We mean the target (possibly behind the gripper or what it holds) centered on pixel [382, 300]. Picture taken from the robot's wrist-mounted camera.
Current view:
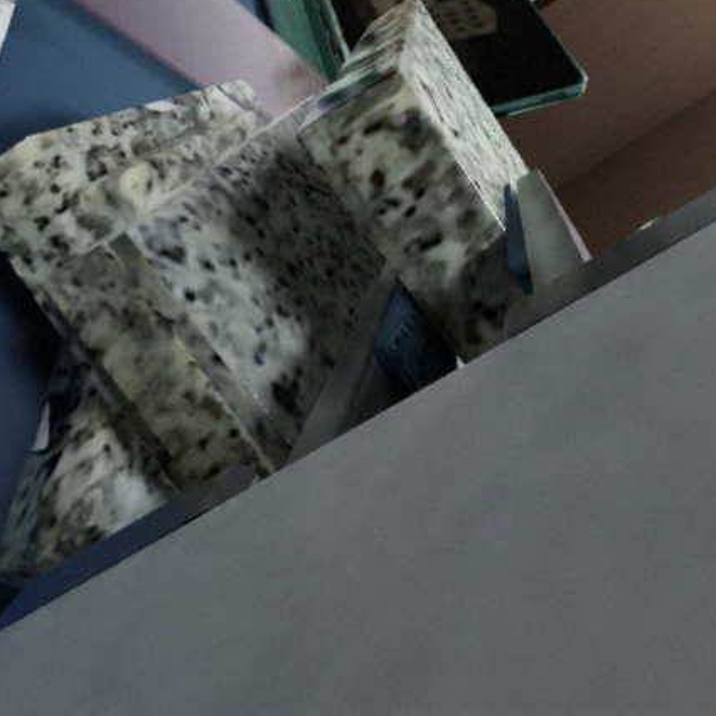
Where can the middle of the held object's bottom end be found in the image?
x=455, y=219

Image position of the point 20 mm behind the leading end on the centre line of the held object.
x=514, y=184

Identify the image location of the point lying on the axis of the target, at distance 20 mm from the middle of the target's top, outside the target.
x=440, y=264

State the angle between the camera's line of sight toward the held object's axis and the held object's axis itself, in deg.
79°

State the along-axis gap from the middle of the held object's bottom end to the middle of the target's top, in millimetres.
28.7 mm

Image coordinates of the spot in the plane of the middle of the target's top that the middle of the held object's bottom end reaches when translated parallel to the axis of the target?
x=374, y=270

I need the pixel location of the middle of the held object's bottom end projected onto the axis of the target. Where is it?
x=466, y=248

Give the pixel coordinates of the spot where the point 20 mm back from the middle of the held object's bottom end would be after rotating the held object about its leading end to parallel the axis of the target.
x=513, y=183

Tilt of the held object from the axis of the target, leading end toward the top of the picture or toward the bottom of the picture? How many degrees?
Up, 1°

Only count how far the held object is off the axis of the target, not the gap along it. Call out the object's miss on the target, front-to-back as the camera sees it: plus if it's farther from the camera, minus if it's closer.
+5.3 mm

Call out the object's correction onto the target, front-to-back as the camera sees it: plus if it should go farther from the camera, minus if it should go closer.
-5.3 mm

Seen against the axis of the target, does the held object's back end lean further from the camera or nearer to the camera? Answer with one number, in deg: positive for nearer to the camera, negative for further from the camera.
-4

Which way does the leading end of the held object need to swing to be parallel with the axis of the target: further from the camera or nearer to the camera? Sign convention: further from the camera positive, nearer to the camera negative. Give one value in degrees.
4

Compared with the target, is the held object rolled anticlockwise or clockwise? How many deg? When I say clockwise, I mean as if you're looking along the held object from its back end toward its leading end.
Anticlockwise, 6°

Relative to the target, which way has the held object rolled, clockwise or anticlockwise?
Anticlockwise

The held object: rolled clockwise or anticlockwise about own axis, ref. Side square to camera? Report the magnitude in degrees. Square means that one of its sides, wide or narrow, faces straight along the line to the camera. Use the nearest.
Anticlockwise, 23°
